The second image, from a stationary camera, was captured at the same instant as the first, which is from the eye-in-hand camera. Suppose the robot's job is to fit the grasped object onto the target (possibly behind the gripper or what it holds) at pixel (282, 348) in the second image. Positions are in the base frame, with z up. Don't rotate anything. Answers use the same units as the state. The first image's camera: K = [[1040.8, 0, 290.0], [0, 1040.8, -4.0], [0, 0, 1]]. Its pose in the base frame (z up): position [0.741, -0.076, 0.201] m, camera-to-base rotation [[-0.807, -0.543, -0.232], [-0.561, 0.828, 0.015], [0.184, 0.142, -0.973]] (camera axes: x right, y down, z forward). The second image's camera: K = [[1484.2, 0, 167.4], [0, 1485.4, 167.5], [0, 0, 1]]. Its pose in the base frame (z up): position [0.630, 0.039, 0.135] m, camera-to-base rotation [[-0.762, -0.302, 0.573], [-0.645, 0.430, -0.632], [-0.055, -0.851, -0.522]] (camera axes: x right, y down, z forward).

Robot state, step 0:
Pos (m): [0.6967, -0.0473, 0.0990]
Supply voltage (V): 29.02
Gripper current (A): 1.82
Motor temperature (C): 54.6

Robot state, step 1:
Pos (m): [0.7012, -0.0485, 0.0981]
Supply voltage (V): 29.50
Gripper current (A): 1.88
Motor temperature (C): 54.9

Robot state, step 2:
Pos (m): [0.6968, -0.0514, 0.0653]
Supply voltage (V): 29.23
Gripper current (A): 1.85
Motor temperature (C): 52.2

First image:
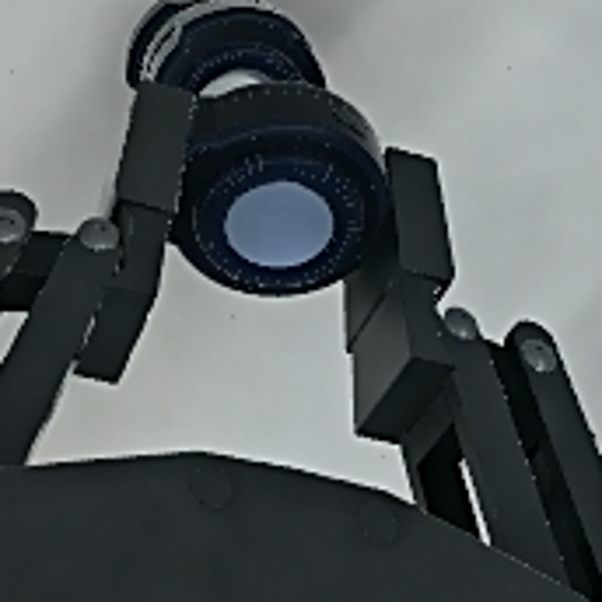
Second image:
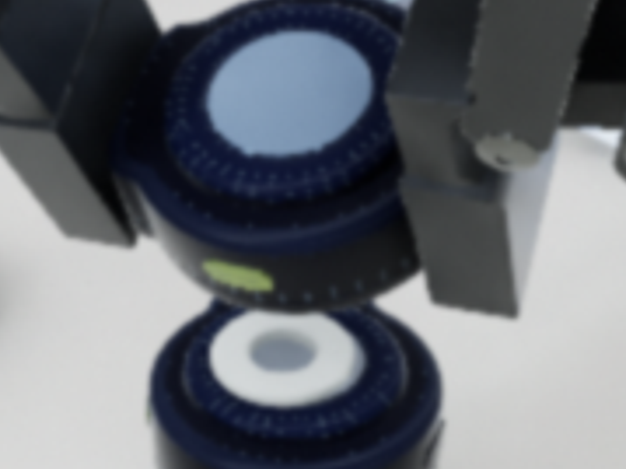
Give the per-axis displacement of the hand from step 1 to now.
[-0.0044, -0.0029, -0.0328]
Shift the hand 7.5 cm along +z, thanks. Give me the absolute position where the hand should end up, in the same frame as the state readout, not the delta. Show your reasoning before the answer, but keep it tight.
Now at [0.6968, -0.0514, 0.0653]
Move by [0.0000, 0.0000, 0.0750]
x: 0.6968 + 0.0000 = 0.6968
y: -0.0514 + 0.0000 = -0.0514
z: 0.0653 + 0.0750 = 0.1403
=> [0.6968, -0.0514, 0.1403]
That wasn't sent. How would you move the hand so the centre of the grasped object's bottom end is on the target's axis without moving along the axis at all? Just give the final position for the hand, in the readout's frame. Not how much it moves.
[0.6992, -0.0514, 0.0653]
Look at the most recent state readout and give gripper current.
1.85 A
